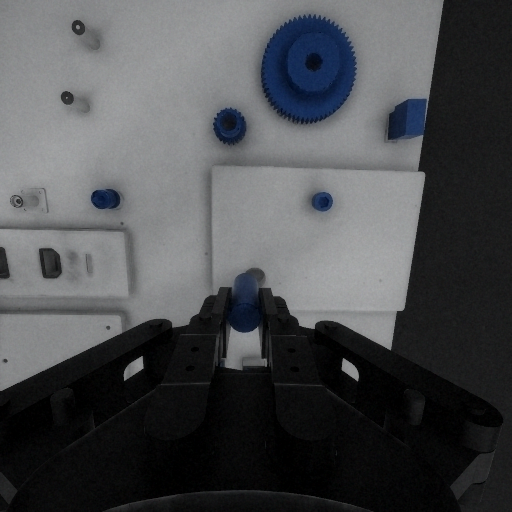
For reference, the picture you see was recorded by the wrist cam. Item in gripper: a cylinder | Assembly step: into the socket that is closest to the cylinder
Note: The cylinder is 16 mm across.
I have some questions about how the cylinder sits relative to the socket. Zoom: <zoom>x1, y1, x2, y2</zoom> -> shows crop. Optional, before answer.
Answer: <zoom>200, 230, 300, 330</zoom>
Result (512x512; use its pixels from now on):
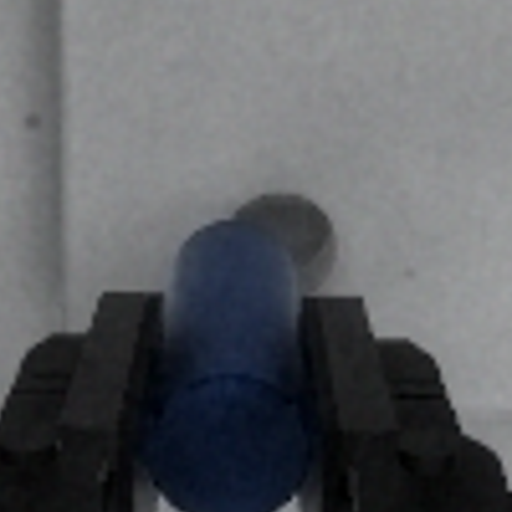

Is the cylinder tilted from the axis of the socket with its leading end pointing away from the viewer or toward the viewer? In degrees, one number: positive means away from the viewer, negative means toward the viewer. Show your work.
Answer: If it were straight, the cylinder would be seen about 19° from end-on
It's seen about 20° from end-on
Its back end leans 20 - 19 = 1° away from the viewer, so its leading end points toward the viewer
Answer: -1

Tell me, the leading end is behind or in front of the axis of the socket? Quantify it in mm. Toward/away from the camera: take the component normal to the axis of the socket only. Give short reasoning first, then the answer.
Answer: Leading end at x=233, y=276, socket at x=279, y=248
Gap along the axis ≈ 22.2 mm
Pushed straight in, it lands at x=233, y=228
Its miss has a component of 23.2 px toward the viewer
Scale that way ≈ 6.56 px/mm
Offset = 23.2 / 6.56 = 3.5 mm
Answer: 3.5 mm in front

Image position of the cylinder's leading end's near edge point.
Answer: x=229, y=218

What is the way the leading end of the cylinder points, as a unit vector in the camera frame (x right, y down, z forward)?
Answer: [-0.03, -0.24, 0.97]

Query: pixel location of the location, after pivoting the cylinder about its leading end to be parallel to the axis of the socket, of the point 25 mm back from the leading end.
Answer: x=233, y=347

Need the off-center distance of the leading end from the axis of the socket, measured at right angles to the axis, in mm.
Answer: 7.5
